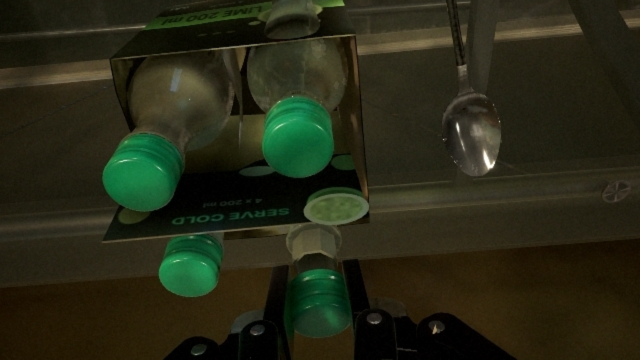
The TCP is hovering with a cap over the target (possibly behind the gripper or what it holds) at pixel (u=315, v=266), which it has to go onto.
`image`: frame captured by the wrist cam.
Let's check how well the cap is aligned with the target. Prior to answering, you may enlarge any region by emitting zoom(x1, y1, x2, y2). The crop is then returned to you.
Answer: zoom(250, 220, 390, 360)
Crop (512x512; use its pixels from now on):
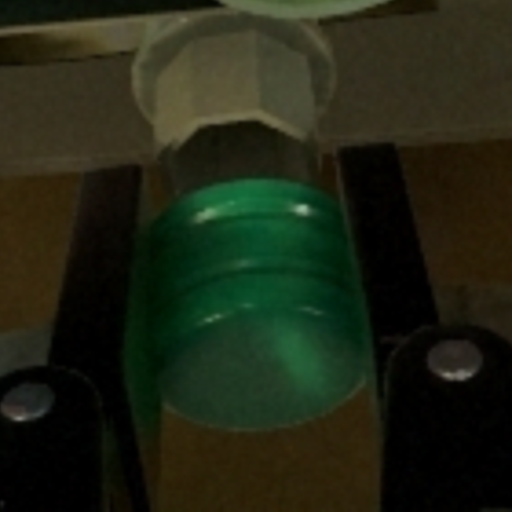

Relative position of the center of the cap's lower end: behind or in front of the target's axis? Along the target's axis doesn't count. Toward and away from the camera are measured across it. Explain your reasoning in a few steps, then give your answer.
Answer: Leading end at (249, 243), target at (238, 170)
Gap along the axis ≈ 8.2 mm
Pushed straight on, it lands at (247, 190)
Its miss has a component of 19.9 px away from the viewer
Scale that way ≈ 5.8 px/mm
Offset = 19.9 / 5.8 = 3.4 mm
Answer: behind

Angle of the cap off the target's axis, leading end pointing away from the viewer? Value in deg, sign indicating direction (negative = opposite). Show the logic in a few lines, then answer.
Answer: Leading end at (249, 243)
10 mm back along its center line: (255, 318)
If it were straight, that would be at (253, 313)
The difference has a component of 5.6 px away from the viewer
At about 5.79 px/mm, that's 5.6 / 5.79 = 1.0 mm
Its back end leans asin(1.0 / 10) = 6° that way, so its leading end points toward the viewer
Answer: -6
